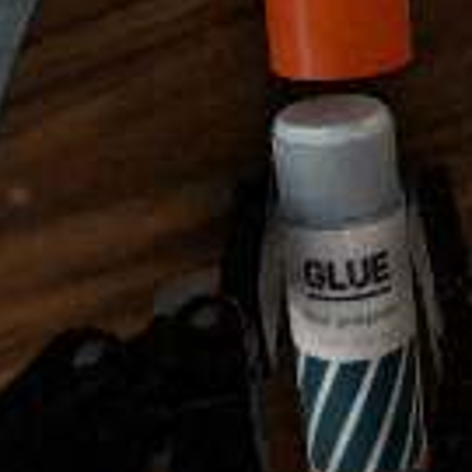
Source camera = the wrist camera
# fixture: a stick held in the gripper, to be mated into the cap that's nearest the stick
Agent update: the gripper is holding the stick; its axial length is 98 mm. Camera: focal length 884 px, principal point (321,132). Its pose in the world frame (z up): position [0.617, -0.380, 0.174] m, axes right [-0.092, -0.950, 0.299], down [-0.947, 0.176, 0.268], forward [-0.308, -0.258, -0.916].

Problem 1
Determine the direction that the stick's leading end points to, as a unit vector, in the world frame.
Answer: [1.00, 0.02, 0.01]
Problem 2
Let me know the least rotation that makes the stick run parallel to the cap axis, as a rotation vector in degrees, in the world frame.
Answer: [0, 1, -1]
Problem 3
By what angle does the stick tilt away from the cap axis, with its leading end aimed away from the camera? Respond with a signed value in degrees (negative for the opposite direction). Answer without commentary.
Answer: -1
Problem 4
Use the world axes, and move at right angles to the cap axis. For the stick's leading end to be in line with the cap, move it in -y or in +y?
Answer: -y
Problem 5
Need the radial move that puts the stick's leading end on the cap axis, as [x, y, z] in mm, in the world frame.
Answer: [0.0, -3.2, 0.3]
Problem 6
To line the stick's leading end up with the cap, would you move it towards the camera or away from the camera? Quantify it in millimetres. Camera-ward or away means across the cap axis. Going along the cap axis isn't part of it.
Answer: Hard to tell from this view: somewhere between 9.0 mm towards and 3.0 mm away. I'd look again from closer, or from another side.
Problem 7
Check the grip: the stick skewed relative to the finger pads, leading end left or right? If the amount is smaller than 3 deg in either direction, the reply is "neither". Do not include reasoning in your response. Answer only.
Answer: neither
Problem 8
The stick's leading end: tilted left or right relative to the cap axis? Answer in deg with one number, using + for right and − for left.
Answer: -1
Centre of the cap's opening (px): (341,62)
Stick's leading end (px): (330,109)
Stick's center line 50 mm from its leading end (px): (354,329)
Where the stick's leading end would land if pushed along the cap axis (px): (326,64)
